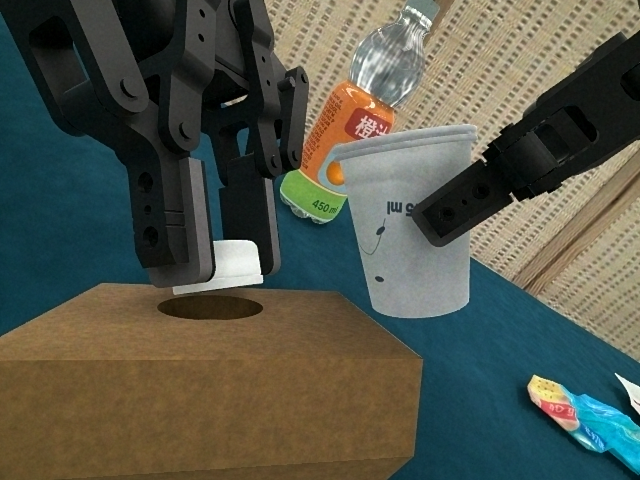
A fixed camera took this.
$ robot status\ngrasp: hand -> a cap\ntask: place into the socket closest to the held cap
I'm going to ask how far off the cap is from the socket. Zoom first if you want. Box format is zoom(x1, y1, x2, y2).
zoom(90, 140, 300, 350)
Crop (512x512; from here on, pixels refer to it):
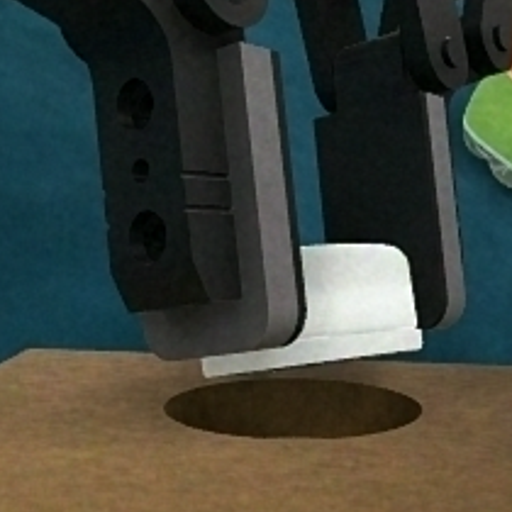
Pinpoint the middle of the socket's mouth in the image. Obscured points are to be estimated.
[297, 405]
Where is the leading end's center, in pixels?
[317, 366]
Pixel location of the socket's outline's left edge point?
[163, 402]
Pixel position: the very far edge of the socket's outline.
[300, 378]
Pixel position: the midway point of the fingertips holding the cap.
[319, 294]
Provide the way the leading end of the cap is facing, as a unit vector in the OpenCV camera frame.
[0.14, 0.99, -0.09]
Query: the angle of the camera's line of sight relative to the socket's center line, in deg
76.2 degrees
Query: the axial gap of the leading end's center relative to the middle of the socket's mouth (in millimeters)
5.4 mm
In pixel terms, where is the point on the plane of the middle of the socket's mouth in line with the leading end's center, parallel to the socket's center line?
[314, 403]
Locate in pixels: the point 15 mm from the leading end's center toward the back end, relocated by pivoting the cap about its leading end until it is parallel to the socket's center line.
[323, 264]
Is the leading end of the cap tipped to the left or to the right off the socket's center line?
right
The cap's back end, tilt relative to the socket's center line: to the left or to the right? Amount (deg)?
left, 10.2 degrees
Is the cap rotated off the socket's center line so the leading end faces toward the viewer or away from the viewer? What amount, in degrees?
toward, 11.2 degrees
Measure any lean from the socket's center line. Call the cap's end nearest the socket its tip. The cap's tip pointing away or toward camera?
toward
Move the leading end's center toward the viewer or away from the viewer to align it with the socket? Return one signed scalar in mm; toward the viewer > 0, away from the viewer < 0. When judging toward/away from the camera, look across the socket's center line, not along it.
1.4
